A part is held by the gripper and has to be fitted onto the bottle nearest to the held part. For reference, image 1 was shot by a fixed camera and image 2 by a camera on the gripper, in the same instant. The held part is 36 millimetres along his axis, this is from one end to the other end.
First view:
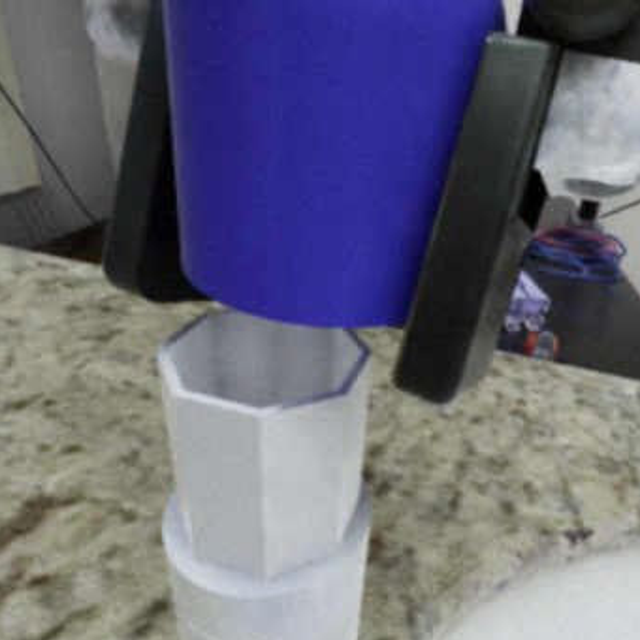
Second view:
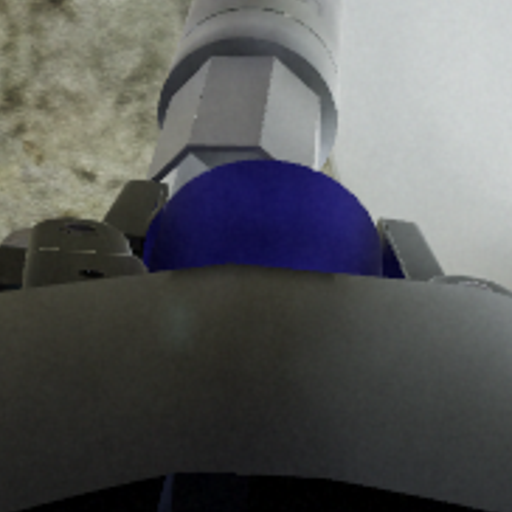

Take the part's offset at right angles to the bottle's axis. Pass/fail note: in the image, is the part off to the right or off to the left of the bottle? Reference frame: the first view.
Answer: Off to the right
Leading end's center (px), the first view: (328, 261)
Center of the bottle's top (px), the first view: (268, 349)
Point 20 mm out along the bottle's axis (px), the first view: (266, 218)
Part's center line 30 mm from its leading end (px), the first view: (344, 3)
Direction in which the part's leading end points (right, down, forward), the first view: [-0.15, 0.86, 0.49]
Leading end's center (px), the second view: (266, 259)
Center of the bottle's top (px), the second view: (228, 218)
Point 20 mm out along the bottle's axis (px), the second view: (214, 291)
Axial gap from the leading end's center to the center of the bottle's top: 15 mm
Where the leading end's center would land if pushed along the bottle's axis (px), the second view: (272, 207)
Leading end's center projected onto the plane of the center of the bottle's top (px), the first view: (324, 353)

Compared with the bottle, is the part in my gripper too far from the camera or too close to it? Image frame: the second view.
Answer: It's too close to the camera.

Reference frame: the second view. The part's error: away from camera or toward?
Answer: Toward the camera.
